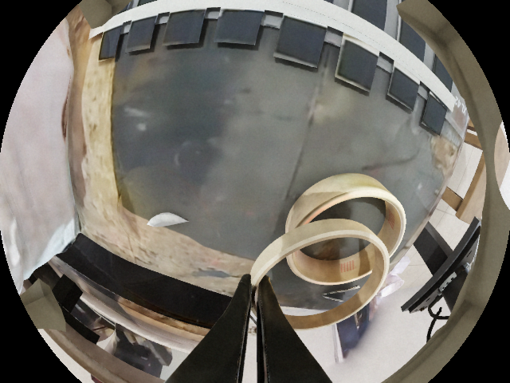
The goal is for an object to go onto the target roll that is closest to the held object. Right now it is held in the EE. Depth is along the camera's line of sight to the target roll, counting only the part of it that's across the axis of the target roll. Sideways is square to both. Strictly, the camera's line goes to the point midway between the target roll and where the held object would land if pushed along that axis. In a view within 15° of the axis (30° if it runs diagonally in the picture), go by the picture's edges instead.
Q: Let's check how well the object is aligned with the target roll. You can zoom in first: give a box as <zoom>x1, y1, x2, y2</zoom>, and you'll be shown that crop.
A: <zoom>160, 93, 450, 383</zoom>
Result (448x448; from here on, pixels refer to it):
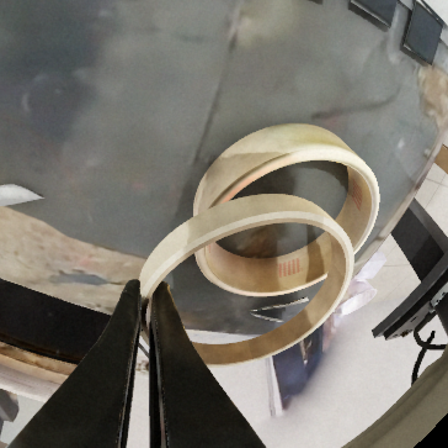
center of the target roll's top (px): (294, 240)
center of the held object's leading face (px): (245, 289)
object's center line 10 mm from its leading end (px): (252, 307)
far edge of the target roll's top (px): (301, 290)
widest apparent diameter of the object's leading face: 211 px
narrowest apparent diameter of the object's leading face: 140 px
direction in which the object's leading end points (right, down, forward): [0.03, -0.29, 0.96]
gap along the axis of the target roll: 19 mm
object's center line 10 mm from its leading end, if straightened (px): (248, 310)
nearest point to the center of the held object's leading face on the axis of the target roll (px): (306, 272)
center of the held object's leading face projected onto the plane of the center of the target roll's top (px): (240, 256)
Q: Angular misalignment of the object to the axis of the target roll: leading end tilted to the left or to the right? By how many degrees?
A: left, 9.1°
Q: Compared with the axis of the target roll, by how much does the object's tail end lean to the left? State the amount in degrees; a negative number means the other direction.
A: -9.1
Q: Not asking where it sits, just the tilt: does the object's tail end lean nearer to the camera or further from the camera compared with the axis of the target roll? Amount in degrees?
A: nearer, 7.3°
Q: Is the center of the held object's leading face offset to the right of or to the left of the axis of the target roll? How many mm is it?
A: left, 26 mm
